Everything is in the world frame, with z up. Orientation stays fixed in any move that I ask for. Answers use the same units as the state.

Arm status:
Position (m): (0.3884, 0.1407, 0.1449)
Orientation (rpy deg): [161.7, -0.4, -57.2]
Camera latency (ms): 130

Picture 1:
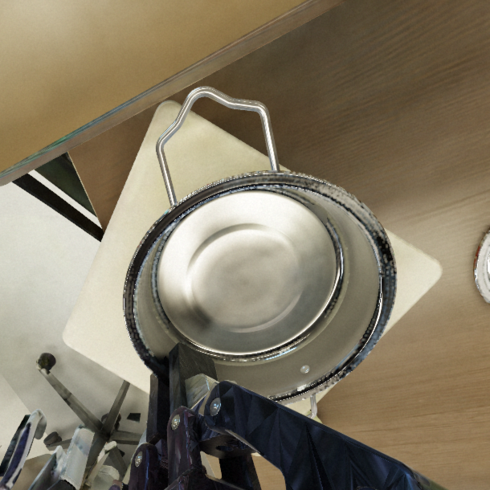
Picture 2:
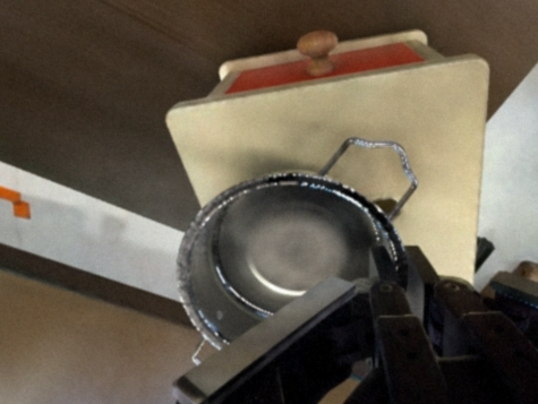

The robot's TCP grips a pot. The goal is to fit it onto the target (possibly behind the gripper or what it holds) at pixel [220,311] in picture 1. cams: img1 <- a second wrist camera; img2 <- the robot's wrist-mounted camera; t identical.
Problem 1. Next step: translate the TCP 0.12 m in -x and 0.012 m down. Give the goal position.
(0.2684, 0.1407, 0.1329)
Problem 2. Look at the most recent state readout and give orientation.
[161.7, -0.4, -57.2]
